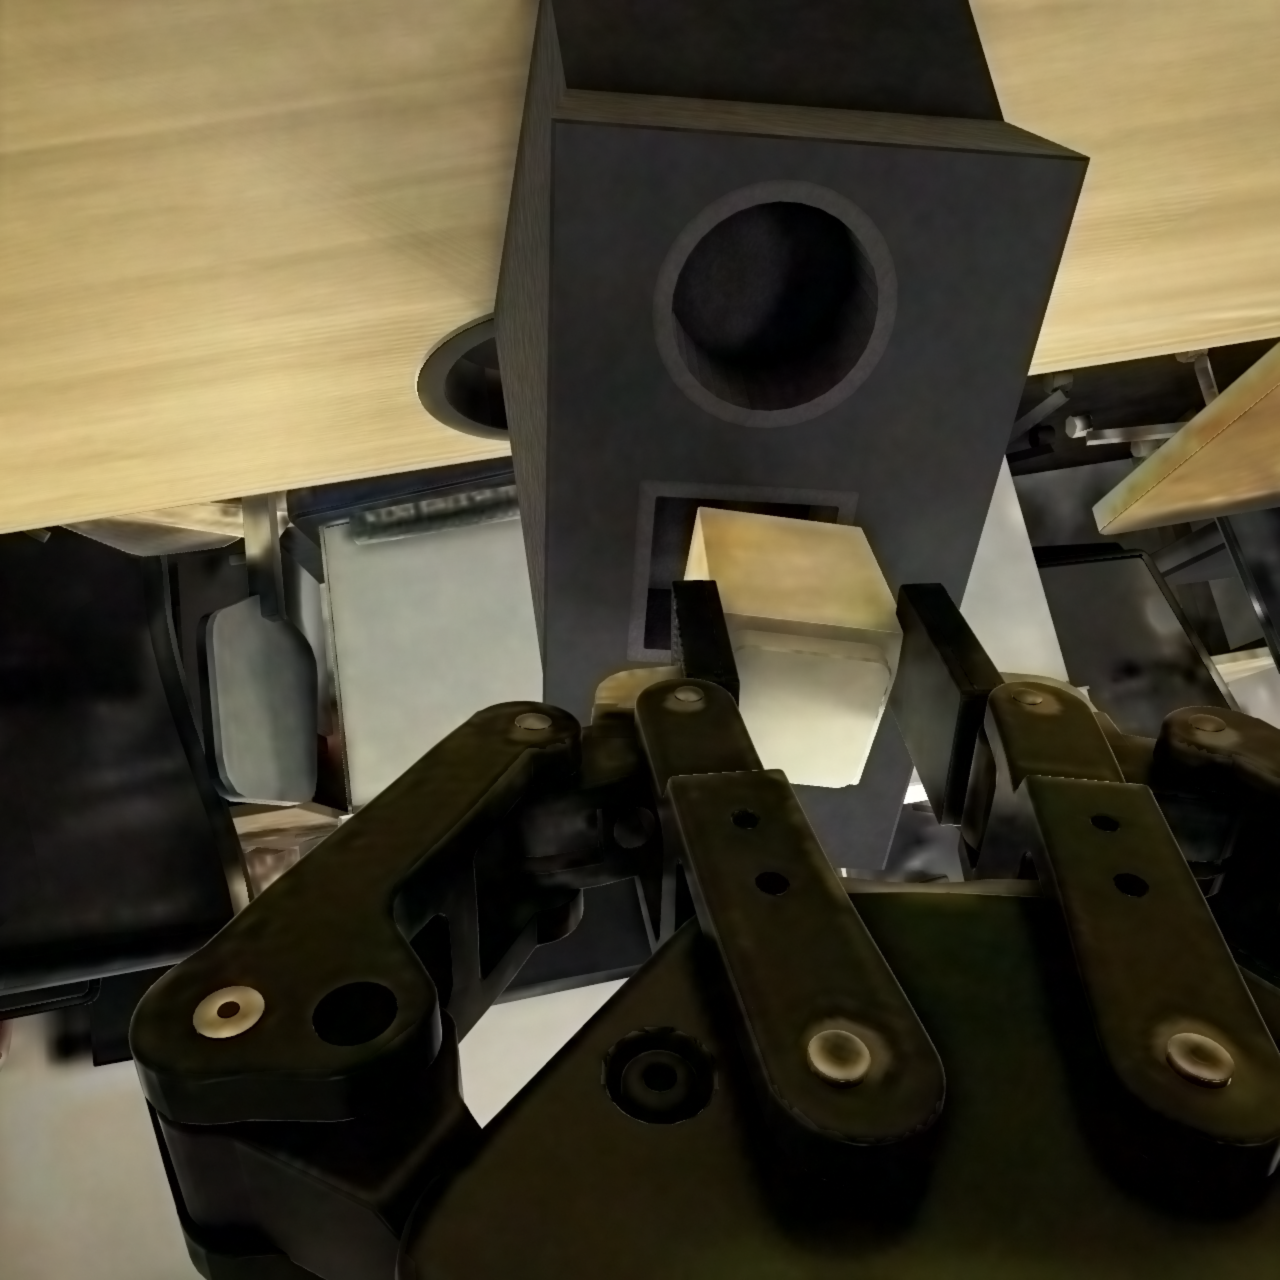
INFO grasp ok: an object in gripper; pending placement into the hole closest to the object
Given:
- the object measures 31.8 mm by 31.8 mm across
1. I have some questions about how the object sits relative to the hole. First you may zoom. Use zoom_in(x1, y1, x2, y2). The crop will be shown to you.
zoom_in(590, 390, 980, 780)
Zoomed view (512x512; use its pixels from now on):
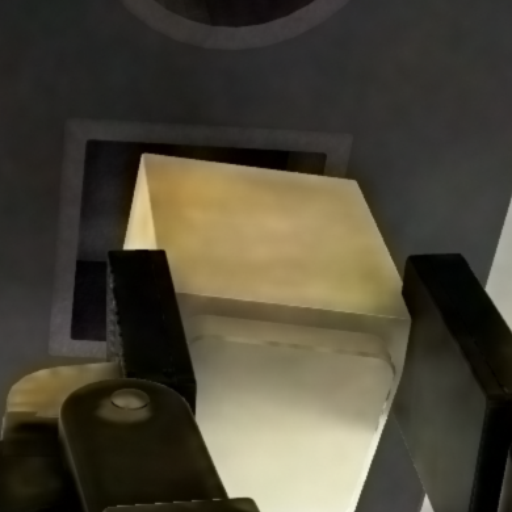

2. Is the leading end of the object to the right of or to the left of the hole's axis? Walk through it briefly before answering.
Leading end at (226, 260), hole at (192, 250)
Gap along the axis ≈ 10.0 mm
Pushed straight in, it lands at (219, 227)
Its miss has a component of 31.0 px to the right
Scale that way ≈ 6.38 px/mm
Offset = 31.0 / 6.38 = 4.9 mm
Final answer: Right

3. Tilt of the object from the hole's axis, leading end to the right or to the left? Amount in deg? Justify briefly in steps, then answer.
Leading end at (226, 260)
30 mm back along its center line: (254, 374)
If it were straight, that would be at (251, 378)
The difference has a component of 3.4 px to the right
At about 7.66 px/mm, that's 3.4 / 7.66 = 0.4 mm
Its back end leans asin(0.4 / 30) = 1° that way, so its leading end points to the left
Final answer: Left, 1°

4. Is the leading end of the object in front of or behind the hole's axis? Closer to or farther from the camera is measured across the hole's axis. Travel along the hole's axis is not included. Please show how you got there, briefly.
Leading end at (226, 260), hole at (192, 250)
Gap along the axis ≈ 10.0 mm
Pushed straight in, it lands at (219, 227)
Its miss has a component of 17.5 px toward the viewer
Scale that way ≈ 5.44 px/mm
Offset = 17.5 / 5.44 = 3.2 mm
Final answer: In front

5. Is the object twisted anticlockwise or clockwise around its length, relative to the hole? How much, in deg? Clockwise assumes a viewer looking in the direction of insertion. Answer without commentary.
Clockwise, 5°

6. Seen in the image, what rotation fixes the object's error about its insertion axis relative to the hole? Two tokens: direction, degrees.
anticlockwise 5

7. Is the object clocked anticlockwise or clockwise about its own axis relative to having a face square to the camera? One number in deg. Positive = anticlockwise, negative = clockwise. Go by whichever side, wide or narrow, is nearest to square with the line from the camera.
-24

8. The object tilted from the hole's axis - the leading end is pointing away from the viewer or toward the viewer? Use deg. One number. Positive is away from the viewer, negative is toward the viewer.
1

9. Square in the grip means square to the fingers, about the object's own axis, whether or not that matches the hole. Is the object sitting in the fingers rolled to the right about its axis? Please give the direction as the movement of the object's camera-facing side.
Yes

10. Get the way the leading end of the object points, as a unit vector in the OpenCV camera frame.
[-0.02, -0.54, 0.84]

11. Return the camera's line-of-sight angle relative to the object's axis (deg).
31°

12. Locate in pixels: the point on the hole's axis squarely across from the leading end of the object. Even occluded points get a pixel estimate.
(198, 284)
